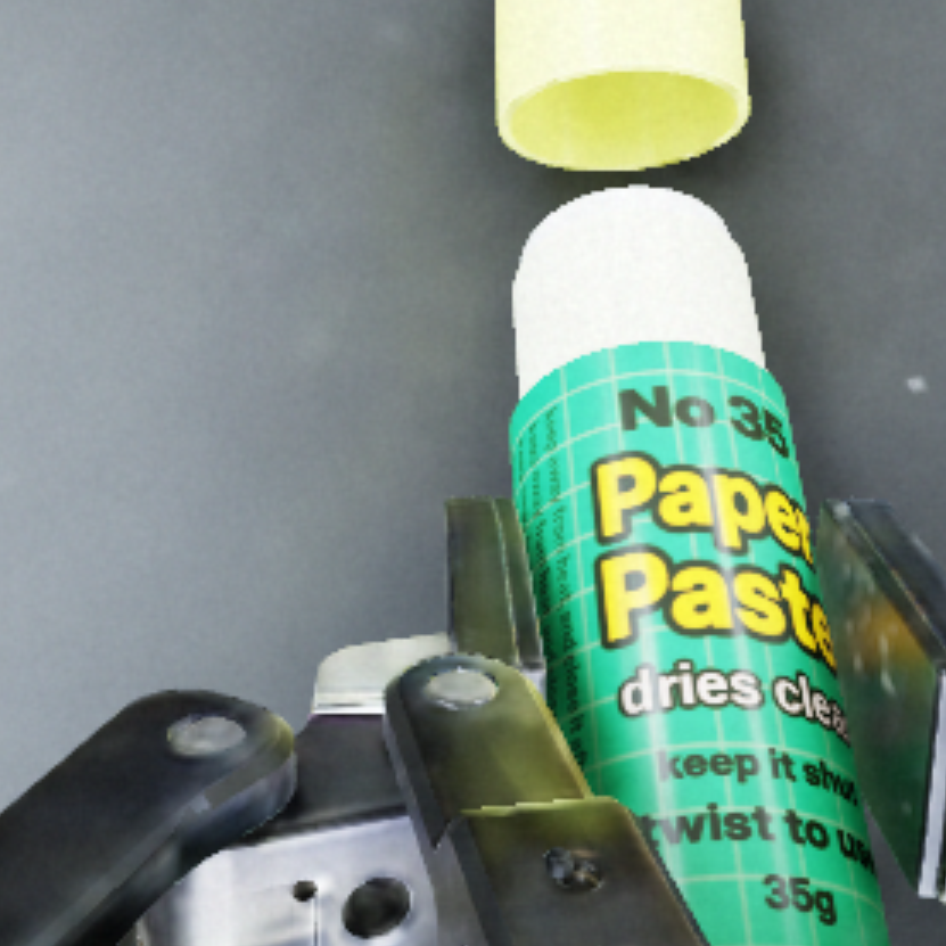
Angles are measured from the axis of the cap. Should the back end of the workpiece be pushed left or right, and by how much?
Left, 3°
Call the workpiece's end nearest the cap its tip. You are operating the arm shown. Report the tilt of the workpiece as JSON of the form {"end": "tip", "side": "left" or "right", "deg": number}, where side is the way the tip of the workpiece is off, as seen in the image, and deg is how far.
{"end": "tip", "side": "left", "deg": 3}
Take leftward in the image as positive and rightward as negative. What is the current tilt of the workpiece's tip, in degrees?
3°
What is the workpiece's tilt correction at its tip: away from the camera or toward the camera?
The tip needs 21° toward the camera.
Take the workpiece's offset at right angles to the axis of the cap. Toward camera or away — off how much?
2.0 mm toward the camera.
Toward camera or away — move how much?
2.0 mm away from the camera.
